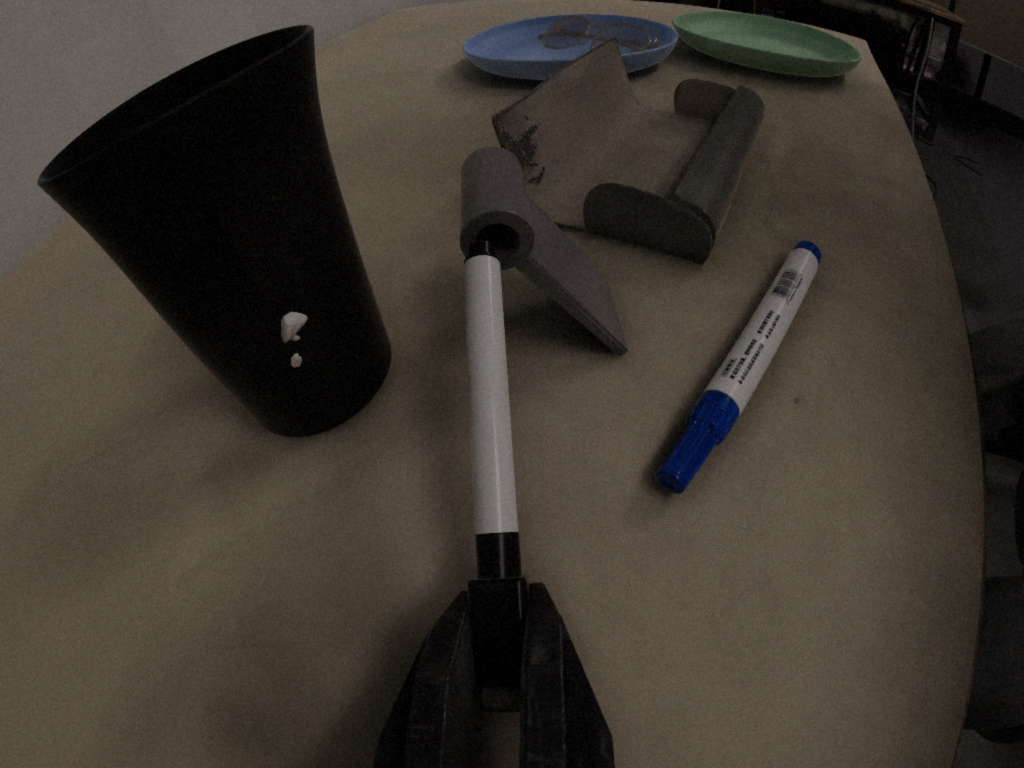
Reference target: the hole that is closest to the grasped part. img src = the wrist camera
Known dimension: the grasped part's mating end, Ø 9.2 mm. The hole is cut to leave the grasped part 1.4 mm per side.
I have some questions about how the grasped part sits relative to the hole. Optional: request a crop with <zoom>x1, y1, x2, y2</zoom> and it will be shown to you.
<zoom>400, 210, 570, 380</zoom>
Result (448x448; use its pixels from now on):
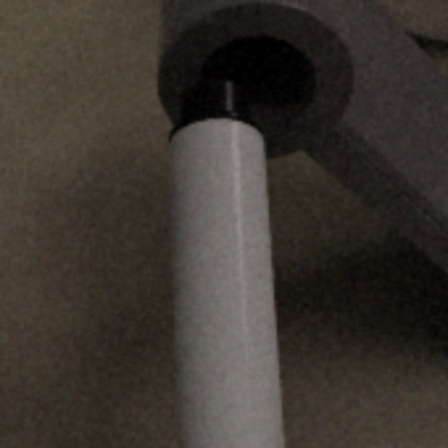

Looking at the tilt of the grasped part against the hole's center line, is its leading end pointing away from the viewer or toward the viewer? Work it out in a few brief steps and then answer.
If it were straight, the grasped part would be seen about 36° from end-on
It's seen about 57° from end-on
Its tail end leans 57 - 36 = 21° away from the viewer, so its leading end points toward the viewer
Answer: toward

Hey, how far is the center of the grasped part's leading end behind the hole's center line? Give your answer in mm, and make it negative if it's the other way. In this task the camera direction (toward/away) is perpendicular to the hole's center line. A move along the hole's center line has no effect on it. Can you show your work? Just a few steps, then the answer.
Leading end at (214, 97), hole at (256, 84)
Gap along the axis ≈ 3.4 mm
Pushed straight in, it lands at (213, 78)
Its miss has a component of 9.4 px toward the viewer
Scale that way ≈ 8.01 px/mm
Offset = 9.4 / 8.01 = 1.2 mm
Answer: -1.2

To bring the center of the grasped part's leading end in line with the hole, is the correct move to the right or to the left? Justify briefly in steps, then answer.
Leading end at (214, 97), hole at (256, 84)
Gap along the axis ≈ 3.4 mm
Pushed straight in, it lands at (213, 78)
Its miss has a component of 42.9 px to the left
Scale that way ≈ 9.92 px/mm
Offset = 42.9 / 9.92 = 4.3 mm
Answer: right
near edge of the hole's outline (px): (254, 35)
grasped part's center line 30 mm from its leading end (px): (227, 379)
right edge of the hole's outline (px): (316, 81)
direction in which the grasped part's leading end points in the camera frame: [-0.07, -0.95, 0.31]
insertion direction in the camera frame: [-0.07, -0.78, 0.63]
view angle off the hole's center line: 35 degrees
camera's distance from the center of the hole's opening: 13.8 cm
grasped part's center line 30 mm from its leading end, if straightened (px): (224, 310)
